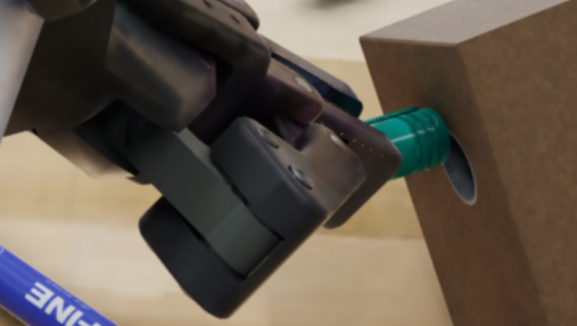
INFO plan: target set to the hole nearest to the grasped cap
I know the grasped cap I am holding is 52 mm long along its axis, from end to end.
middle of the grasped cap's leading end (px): [432, 133]
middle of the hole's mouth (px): [454, 162]
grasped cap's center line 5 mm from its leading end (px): [412, 139]
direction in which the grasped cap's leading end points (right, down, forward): [0.84, -0.27, 0.47]
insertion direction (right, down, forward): [0.90, -0.36, 0.26]
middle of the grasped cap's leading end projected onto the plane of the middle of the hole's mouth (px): [439, 130]
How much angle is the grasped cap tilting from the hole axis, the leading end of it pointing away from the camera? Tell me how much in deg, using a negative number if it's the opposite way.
13
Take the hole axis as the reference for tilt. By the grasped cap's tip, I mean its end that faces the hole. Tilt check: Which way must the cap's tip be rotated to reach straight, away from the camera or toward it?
The tip must be rotated 13° toward the camera.
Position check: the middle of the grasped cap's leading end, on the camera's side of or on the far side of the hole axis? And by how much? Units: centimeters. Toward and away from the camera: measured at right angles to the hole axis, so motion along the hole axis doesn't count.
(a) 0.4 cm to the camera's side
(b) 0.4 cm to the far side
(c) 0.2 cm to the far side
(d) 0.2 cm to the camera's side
c
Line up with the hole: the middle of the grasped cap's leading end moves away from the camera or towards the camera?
towards
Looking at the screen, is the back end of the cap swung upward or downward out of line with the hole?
upward
